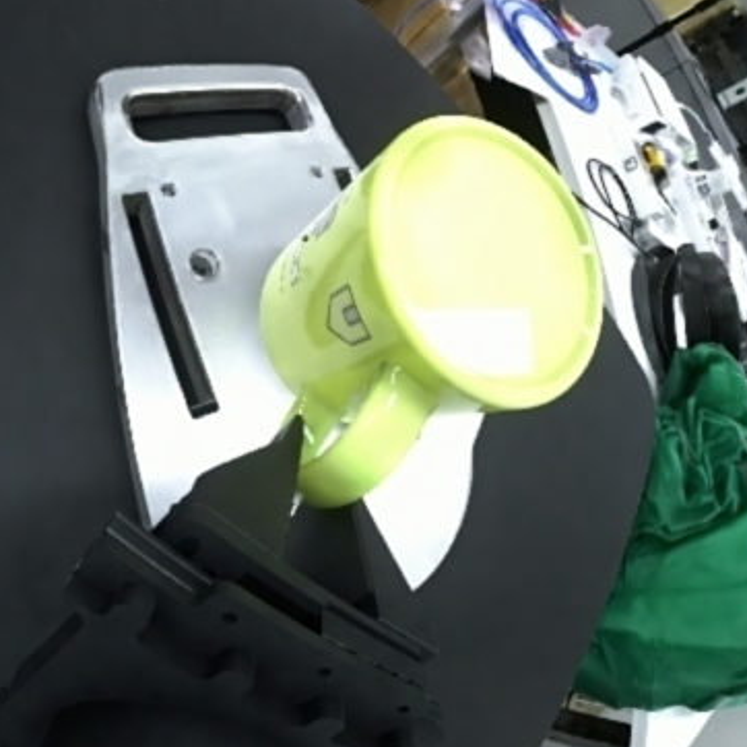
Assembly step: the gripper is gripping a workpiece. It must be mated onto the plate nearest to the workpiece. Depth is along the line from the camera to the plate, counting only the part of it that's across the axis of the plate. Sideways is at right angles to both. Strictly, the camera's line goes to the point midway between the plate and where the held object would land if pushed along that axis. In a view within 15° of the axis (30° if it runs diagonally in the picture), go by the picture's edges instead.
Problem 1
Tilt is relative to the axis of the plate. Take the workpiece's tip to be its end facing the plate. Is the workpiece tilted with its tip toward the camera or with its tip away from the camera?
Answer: It's tilted 9° with its tip away from the camera.

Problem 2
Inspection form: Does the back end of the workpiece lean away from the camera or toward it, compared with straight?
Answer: The back end leans 9° toward the camera.

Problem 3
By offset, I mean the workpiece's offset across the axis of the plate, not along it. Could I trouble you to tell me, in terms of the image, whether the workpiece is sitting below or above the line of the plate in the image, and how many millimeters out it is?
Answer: Below, 16.9 mm

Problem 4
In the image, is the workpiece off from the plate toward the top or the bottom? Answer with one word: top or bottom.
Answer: bottom

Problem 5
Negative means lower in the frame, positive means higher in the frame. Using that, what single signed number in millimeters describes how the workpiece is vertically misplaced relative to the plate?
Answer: -16.9 mm

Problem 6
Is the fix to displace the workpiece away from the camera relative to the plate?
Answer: No

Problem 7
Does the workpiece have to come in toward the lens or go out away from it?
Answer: in

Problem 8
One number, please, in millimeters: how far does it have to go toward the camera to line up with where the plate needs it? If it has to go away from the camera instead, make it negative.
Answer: +10.6 mm
